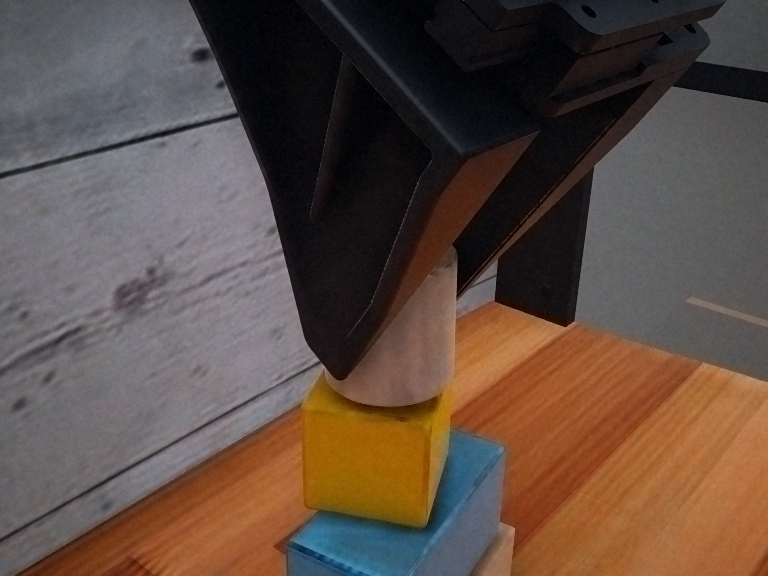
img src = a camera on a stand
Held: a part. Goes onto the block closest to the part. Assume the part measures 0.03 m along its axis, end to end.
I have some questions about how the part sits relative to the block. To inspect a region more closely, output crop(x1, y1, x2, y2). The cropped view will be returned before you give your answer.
crop(230, 230, 510, 510)
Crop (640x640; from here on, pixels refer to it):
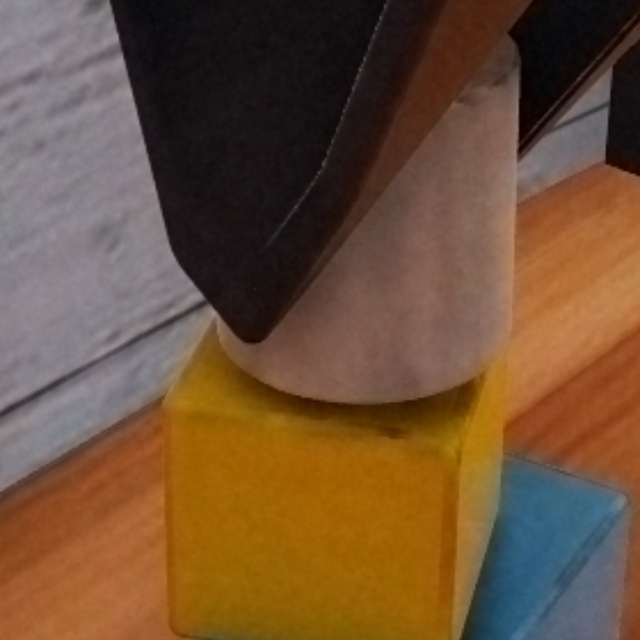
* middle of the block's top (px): (344, 339)
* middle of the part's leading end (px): (364, 328)
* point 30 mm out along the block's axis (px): (349, 67)
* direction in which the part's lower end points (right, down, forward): [0.01, 0.91, 0.42]
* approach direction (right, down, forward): [-0.02, 0.90, 0.44]
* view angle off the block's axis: 58°
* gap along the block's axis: 2 mm
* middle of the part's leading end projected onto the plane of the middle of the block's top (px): (363, 347)
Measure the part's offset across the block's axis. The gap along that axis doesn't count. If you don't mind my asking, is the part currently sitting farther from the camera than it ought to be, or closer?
closer
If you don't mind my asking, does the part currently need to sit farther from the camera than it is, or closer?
farther
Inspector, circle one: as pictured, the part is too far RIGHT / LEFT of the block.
Right
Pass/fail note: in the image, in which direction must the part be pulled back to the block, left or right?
Left
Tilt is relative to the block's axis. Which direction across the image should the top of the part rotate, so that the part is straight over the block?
Right
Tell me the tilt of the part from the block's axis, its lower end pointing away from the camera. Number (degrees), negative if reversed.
-2
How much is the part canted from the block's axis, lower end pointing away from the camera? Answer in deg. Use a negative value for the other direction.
-2
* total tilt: 2°
